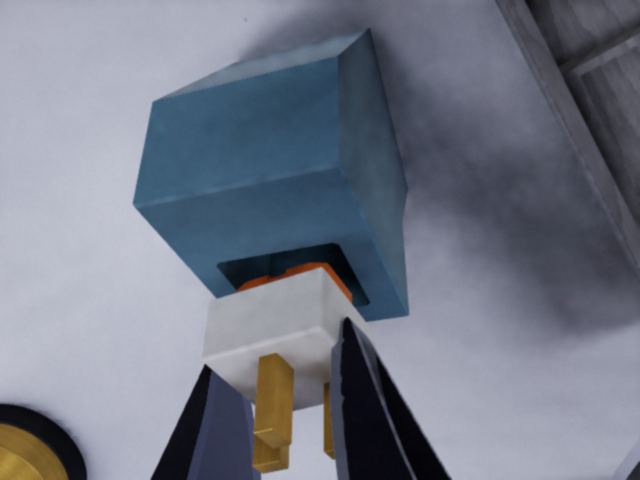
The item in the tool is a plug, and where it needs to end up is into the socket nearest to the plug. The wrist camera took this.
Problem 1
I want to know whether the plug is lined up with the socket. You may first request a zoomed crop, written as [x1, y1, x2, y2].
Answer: [140, 120, 500, 480]
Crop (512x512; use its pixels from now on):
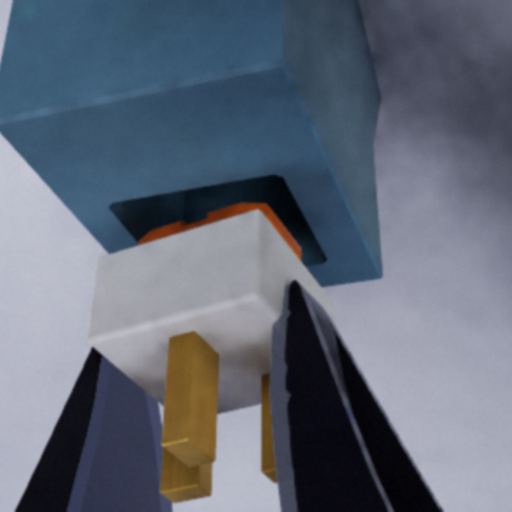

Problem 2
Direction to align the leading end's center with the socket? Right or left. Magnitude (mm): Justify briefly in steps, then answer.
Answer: Leading end at (220, 243), socket at (222, 234)
Gap along the axis ≈ 3.5 mm
Pushed straight in, it lands at (220, 223)
Its miss has a component of 2.0 px left
Scale that way ≈ 6.56 px/mm
Offset = 2.0 / 6.56 = 0.3 mm
Final answer: right, 0.3 mm

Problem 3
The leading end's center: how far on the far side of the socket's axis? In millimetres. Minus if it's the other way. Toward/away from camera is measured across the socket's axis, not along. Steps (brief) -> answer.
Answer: Leading end at (220, 243), socket at (222, 234)
Gap along the axis ≈ 3.5 mm
Pushed straight in, it lands at (220, 223)
Its miss has a component of 11.6 px toward the camera
Scale that way ≈ 3.38 px/mm
Offset = 11.6 / 3.38 = 3.4 mm
Final answer: -3.4

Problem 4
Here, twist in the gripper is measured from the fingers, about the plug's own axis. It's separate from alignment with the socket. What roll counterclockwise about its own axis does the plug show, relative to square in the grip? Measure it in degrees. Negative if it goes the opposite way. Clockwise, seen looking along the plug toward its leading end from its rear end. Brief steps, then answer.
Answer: Across its leading end, its midline runs from (157, 261) to (285, 224)
Square in the fingers, that would run from (157, 262) to (285, 223)
So it's rolled about 0°
Final answer: 0

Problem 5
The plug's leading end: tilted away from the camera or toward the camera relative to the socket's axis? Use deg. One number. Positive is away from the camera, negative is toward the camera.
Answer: 6

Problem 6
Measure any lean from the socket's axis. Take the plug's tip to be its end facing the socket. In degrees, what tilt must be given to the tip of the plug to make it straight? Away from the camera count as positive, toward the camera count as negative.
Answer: -6°

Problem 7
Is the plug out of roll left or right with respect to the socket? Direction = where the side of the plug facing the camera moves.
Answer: left

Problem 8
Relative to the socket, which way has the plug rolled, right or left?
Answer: left

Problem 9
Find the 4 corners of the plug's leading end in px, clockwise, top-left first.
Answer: (129, 233), (261, 192), (308, 253), (183, 288)

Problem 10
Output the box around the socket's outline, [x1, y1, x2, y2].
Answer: [105, 173, 329, 286]

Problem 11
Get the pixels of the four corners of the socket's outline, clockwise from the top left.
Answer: (105, 204), (280, 173), (329, 262), (173, 286)

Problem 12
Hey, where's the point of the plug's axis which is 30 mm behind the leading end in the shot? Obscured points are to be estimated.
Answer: (213, 429)

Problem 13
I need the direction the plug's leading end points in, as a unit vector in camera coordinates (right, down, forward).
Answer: [0.01, -0.76, 0.65]

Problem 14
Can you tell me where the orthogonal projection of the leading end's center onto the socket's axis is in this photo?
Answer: (221, 254)
